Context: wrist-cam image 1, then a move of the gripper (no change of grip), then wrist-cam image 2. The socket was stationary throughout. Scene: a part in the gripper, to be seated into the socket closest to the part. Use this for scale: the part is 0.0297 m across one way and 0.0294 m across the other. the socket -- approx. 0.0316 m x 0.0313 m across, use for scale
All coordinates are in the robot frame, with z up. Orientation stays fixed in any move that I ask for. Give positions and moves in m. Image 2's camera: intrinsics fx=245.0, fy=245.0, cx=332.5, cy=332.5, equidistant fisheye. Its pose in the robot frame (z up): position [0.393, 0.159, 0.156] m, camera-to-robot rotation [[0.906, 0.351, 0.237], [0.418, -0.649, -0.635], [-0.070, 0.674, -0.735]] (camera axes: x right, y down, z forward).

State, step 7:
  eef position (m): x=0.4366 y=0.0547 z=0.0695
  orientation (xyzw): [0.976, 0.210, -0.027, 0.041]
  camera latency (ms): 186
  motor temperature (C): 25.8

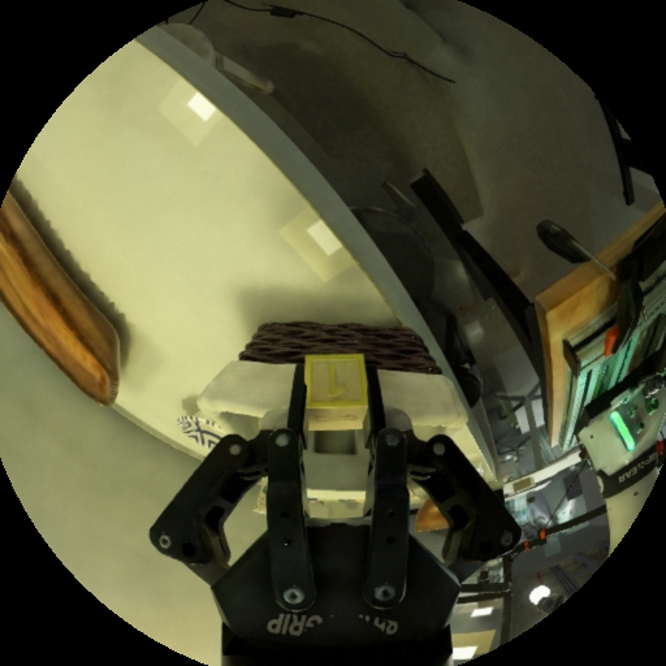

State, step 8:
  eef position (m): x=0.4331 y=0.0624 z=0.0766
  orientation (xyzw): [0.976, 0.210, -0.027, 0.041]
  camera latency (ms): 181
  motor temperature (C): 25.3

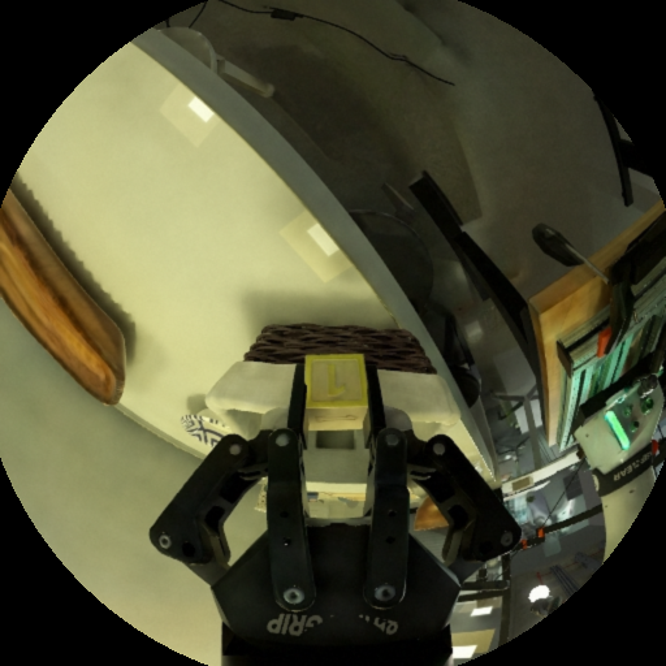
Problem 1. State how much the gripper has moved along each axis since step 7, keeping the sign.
x=-0.0035 y=0.0077 z=0.0071

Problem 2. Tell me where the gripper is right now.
x=0.4331 y=0.0624 z=0.0766

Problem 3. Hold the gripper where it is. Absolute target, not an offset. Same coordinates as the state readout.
x=0.4331 y=0.0624 z=0.0766
